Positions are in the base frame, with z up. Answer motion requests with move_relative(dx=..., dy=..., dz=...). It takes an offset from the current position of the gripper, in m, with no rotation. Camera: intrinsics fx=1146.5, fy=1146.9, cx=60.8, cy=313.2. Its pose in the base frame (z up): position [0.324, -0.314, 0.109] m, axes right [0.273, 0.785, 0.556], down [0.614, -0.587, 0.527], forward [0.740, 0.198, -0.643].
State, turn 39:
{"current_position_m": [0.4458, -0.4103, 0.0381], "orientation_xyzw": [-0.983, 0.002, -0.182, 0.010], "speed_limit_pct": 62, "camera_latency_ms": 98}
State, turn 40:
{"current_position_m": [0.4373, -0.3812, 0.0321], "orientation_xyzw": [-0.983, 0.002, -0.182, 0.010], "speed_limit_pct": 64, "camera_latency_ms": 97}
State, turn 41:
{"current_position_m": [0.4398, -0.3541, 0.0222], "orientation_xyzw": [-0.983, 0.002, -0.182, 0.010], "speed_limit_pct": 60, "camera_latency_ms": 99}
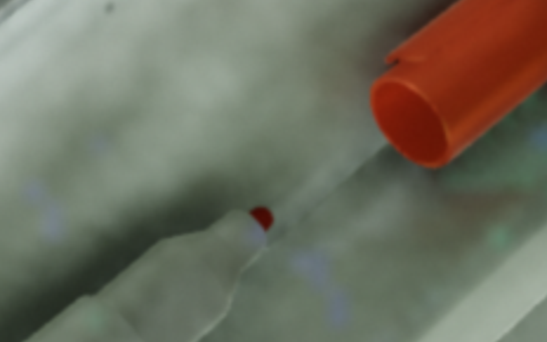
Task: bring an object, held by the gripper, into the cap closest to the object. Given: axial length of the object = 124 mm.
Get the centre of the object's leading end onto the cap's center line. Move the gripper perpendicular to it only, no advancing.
move_relative(dx=-0.0003, dy=0.0000, dz=0.0032)
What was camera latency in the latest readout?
99 ms
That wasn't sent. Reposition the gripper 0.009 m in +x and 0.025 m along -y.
move_relative(dx=0.0090, dy=-0.0250, dz=0.0000)
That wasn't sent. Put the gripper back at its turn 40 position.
move_relative(dx=-0.0025, dy=-0.0271, dz=0.0099)
